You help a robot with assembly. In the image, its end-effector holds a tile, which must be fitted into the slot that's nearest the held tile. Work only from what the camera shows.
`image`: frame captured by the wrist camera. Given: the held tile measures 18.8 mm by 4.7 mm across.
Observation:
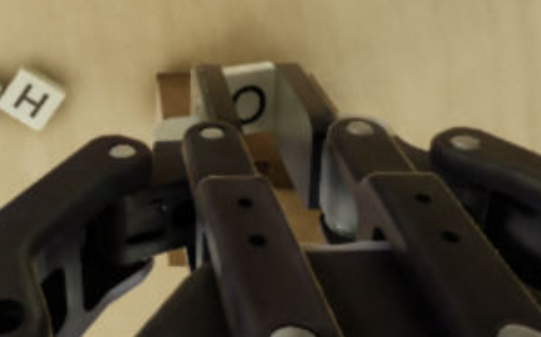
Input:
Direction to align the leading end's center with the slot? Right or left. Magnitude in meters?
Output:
0.001 m left
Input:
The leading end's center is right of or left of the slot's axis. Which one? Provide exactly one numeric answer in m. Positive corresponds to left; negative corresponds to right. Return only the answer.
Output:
-0.001
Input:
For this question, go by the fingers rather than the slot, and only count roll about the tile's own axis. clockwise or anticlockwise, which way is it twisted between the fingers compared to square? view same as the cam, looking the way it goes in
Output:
anticlockwise
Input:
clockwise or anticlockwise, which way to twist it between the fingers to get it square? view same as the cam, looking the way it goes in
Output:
clockwise
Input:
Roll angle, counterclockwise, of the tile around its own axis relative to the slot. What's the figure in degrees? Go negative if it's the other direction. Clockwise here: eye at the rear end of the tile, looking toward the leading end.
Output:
18
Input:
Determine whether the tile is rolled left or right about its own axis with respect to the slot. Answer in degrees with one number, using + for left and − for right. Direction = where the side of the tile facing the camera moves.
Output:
-18
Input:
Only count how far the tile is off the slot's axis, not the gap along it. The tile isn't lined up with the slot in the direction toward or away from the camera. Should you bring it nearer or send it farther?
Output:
Nearer
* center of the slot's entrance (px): (234, 167)
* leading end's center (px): (241, 131)
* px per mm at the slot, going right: 3.7
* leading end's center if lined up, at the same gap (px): (236, 139)
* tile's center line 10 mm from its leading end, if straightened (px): (243, 98)
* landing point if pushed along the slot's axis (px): (239, 159)
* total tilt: 1 deg
